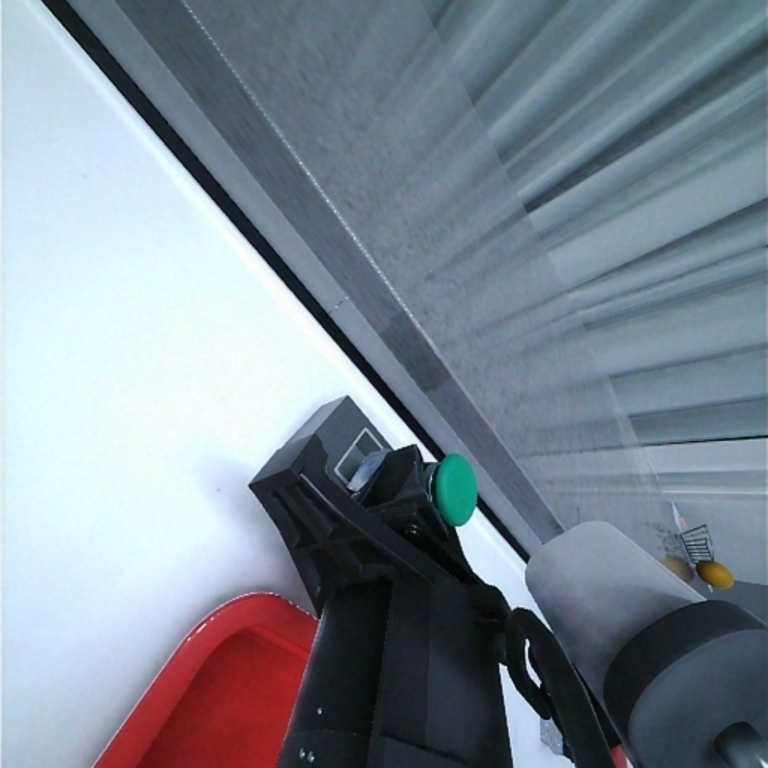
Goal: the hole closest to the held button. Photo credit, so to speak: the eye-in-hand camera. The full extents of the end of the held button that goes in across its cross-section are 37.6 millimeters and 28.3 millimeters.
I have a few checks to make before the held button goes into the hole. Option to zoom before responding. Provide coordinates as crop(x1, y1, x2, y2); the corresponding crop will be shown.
crop(300, 380, 500, 580)
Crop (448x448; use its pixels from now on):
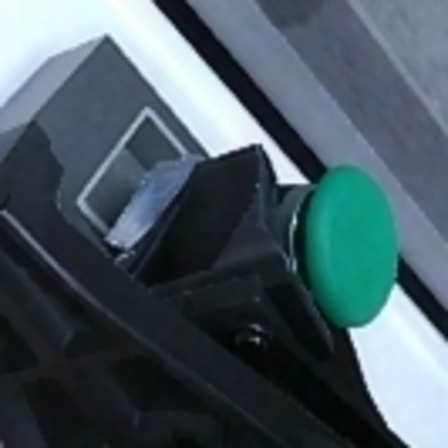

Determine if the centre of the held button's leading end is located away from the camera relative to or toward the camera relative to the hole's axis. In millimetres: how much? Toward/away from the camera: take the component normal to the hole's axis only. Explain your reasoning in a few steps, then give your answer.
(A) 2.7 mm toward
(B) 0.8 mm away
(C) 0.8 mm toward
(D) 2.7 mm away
Leading end at (156, 227), hole at (144, 184)
Gap along the axis ≈ 9.4 mm
Pushed straight in, it lands at (139, 228)
Its miss has a component of 6.4 px toward the camera
Scale that way ≈ 2.39 px/mm
Offset = 6.4 / 2.39 = 2.7 mm
Answer: A

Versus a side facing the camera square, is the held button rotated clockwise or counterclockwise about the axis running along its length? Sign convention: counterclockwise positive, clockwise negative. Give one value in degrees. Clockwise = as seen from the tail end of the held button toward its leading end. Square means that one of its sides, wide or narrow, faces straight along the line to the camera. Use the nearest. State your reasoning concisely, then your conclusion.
Across its leading end, its midline runs from (132, 268) to (179, 190)
Square to the camera, that would run from (152, 278) to (161, 179)
So it's rolled about 35° clockwise
Answer: -35

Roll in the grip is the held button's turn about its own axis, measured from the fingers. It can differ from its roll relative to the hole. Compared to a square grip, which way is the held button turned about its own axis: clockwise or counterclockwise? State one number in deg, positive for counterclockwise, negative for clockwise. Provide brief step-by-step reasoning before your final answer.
Across its leading end, its midline runs from (132, 268) to (179, 190)
Square in the fingers, that would run from (129, 265) to (181, 193)
So it's rolled about 6° counterclockwise
Answer: 6

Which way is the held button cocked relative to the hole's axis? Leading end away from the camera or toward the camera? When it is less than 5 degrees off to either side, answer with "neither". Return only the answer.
neither

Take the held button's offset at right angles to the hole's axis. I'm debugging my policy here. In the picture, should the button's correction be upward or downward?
Upward

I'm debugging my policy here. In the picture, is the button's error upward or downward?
Downward

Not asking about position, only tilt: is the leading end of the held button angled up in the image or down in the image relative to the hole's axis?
up

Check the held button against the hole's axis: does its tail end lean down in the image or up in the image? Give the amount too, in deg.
down, 4 degrees

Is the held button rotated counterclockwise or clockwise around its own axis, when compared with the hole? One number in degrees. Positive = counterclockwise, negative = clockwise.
1
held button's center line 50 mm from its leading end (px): (282, 237)
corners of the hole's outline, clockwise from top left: (147, 112), (197, 171), (141, 262), (82, 200)
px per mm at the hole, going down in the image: 3.0
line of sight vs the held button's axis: 42 degrees
